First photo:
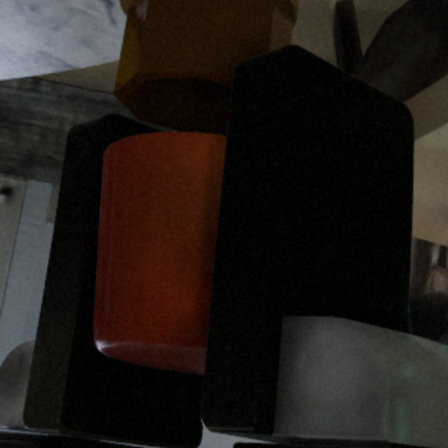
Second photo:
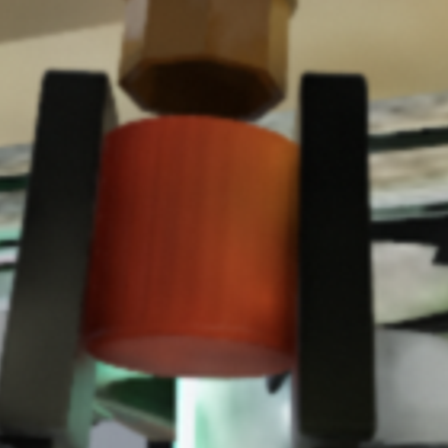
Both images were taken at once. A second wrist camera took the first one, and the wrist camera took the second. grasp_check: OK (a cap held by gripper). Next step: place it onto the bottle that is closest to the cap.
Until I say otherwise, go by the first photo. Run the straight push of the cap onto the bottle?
Not yet. Move the cap 2.1 mm left and 0.9 mm closer to the camera. Then guide it straight on.
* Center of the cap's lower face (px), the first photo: (209, 167)
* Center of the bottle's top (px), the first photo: (198, 106)
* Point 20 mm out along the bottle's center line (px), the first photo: (173, 280)
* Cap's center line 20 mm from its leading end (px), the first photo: (187, 348)
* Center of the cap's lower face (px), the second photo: (204, 155)
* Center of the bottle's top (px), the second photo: (202, 91)
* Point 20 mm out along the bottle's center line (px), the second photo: (187, 269)
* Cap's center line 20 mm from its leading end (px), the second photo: (191, 343)
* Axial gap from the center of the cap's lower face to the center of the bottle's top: 6.7 mm
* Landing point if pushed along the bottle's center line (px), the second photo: (209, 100)
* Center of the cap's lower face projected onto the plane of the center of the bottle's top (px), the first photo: (216, 111)
